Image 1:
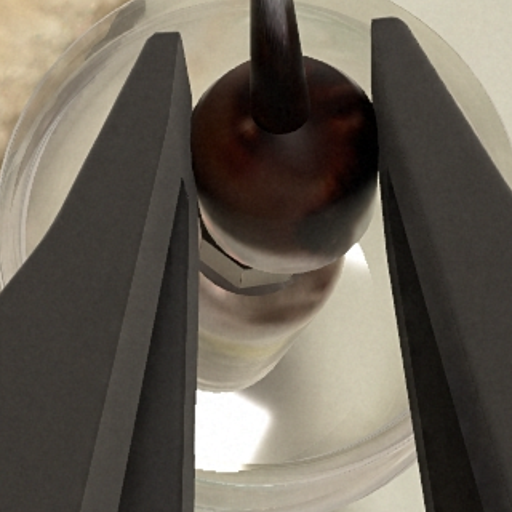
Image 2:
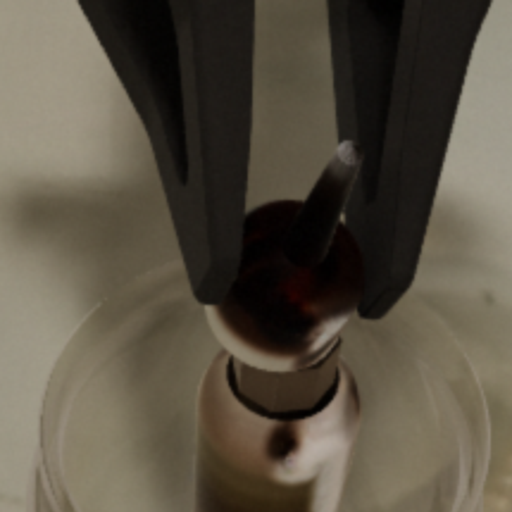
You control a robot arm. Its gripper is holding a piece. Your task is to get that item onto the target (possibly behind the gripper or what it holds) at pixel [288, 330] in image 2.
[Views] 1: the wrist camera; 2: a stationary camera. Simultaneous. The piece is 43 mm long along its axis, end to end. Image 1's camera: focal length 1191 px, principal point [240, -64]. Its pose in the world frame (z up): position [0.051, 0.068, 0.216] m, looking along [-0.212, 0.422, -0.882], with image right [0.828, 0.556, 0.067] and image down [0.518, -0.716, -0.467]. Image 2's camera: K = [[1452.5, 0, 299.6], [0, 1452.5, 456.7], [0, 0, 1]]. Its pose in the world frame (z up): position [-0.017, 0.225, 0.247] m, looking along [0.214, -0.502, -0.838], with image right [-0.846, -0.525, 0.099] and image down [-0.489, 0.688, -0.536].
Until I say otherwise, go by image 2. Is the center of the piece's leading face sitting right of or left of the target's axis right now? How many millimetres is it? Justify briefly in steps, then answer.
Bottom at [272, 310], target at [288, 330]
Gap along the axis ≈ 4.4 mm
Pushed straight on, it lands at [269, 329]
Its miss has a component of 19.0 px left
Scale that way ≈ 6.78 px/mm
Offset = 19.0 / 6.78 = 2.8 mm
Final answer: left, 2.8 mm
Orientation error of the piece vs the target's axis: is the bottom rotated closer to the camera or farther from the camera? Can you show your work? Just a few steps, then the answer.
If it were straight, the piece would be seen about 39° from end-on
It's seen about 29° from end-on
Its top leans 39 - 29 = 10° closer to the camera, so its bottom points farther from the camera
Final answer: farther
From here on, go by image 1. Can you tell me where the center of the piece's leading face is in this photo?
[287, 194]
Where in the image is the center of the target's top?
[260, 203]
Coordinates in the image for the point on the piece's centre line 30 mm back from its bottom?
[275, 48]
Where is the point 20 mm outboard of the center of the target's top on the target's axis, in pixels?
[276, 151]
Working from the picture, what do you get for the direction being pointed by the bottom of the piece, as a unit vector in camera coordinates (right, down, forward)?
[0.07, 0.63, 0.77]
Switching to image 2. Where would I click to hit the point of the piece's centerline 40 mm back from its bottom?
[346, 163]
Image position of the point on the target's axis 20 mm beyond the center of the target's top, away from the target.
[302, 240]
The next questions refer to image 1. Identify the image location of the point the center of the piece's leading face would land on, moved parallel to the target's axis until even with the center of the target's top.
[284, 205]
